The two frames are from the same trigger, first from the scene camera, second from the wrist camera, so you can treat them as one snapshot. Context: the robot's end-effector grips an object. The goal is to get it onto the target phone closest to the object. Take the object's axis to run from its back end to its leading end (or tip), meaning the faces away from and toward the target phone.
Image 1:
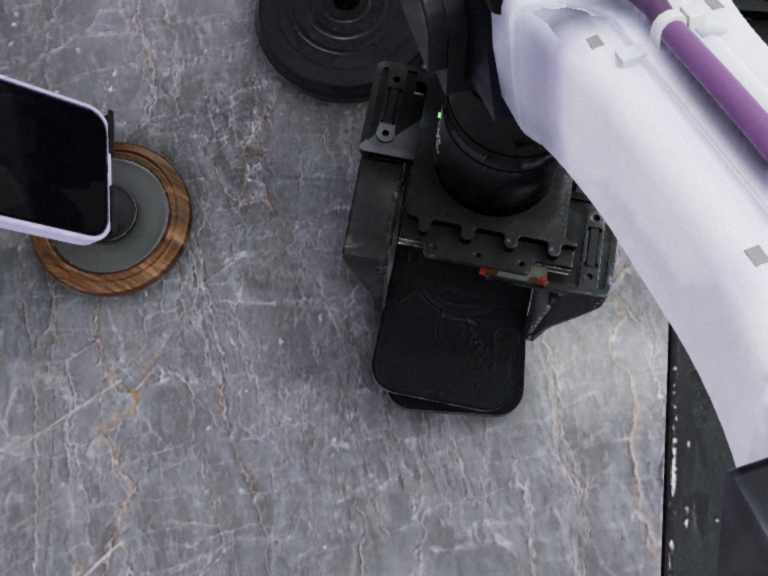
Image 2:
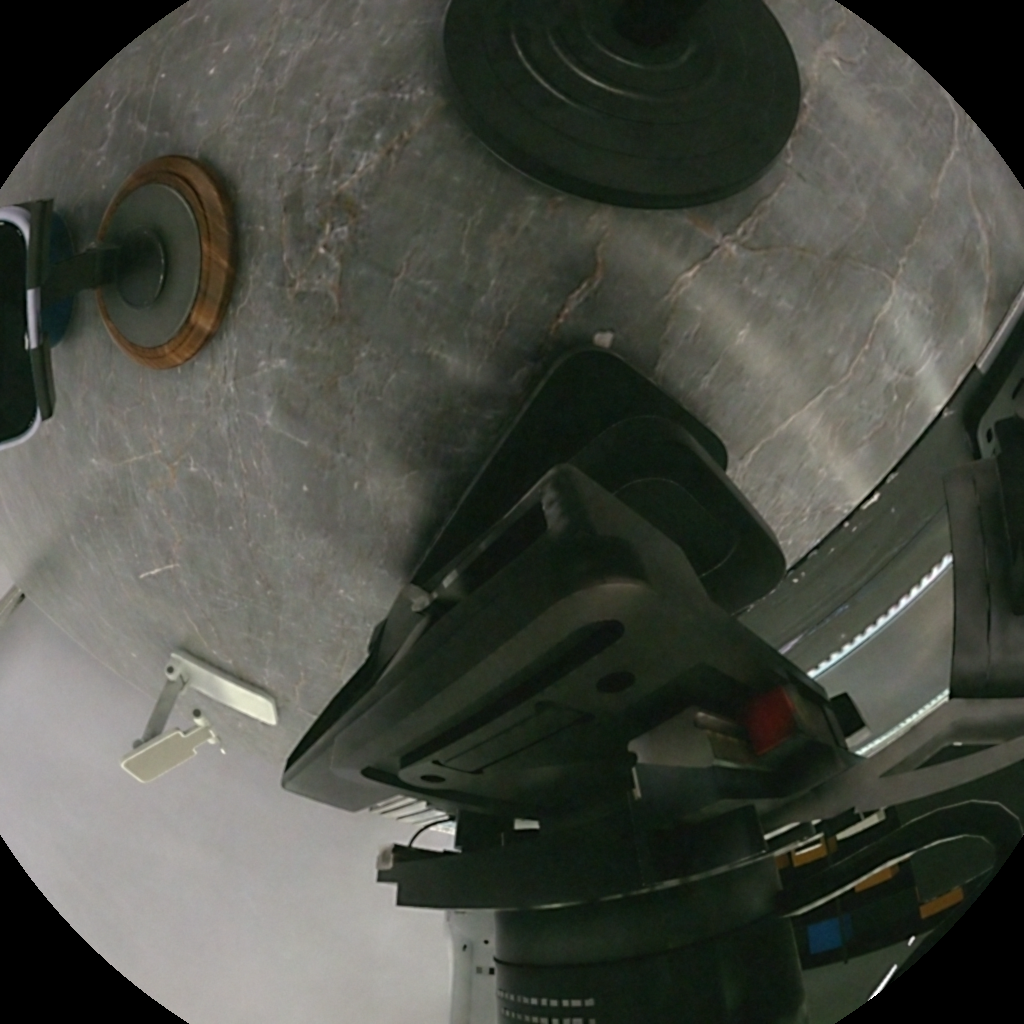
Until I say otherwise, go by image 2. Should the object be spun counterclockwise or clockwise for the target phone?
Counterclockwise
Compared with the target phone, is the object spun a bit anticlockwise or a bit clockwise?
clockwise
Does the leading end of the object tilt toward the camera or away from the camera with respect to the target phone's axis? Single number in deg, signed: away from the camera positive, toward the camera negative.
-8.1
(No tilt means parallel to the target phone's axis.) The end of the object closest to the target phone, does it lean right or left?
It leans right.
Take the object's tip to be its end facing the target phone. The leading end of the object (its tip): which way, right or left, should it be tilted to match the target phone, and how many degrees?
Left, 2.8°
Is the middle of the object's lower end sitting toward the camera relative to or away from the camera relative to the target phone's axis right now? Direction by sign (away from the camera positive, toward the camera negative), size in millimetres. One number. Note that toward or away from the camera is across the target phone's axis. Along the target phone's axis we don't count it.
1
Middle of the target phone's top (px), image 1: (460, 277)
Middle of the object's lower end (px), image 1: (463, 263)
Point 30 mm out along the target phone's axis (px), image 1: (463, 261)
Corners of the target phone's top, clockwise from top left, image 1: (405, 151), (531, 158), (520, 413), (386, 403)
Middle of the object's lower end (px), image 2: (544, 607)
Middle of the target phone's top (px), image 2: (545, 551)
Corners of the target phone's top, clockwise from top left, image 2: (584, 339), (741, 462), (520, 667), (393, 614)
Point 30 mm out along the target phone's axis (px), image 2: (545, 608)
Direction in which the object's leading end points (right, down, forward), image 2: [0.09, -0.68, 0.72]
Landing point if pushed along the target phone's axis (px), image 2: (544, 552)
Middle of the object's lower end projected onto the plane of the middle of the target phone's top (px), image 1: (460, 278)
